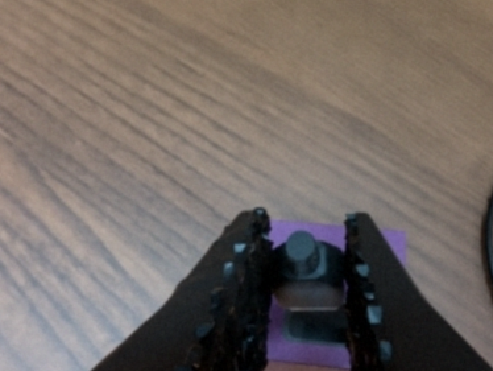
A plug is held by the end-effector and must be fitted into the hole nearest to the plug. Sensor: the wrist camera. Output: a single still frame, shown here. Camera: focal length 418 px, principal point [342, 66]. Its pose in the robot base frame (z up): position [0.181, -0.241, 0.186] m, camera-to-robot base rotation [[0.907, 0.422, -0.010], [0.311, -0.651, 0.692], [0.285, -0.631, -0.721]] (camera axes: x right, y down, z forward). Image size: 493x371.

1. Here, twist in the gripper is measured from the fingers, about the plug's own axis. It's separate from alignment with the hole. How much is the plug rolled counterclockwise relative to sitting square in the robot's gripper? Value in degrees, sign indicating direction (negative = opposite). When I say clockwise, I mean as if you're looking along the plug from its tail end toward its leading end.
-2
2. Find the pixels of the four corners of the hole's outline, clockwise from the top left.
[293, 297], [354, 303], [351, 344], [287, 337]
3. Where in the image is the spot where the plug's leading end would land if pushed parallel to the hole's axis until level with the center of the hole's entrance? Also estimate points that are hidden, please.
[318, 314]
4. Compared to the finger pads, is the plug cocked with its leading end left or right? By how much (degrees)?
1° right
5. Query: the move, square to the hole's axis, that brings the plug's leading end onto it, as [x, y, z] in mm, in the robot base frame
[1.4, -1.0, 0.4]
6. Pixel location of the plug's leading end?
[314, 300]
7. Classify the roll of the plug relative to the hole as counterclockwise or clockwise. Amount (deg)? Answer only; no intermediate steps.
7° counterclockwise
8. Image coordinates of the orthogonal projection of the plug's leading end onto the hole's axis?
[318, 306]
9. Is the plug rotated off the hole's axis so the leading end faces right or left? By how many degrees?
0°
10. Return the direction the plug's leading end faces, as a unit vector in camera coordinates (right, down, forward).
[0.01, 0.65, 0.76]
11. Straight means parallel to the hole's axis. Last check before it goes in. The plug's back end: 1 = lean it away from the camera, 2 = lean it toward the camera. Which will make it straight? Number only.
1
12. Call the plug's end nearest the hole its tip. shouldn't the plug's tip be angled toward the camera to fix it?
yes
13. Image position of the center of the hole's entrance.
[321, 320]
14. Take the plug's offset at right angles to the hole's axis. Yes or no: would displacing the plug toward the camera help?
Yes
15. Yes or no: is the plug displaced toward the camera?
No
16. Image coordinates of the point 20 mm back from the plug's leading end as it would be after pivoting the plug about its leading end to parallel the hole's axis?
[307, 271]
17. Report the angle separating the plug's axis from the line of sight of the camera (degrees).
12
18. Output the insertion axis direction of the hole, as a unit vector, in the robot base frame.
[0.32, 0.03, -0.95]
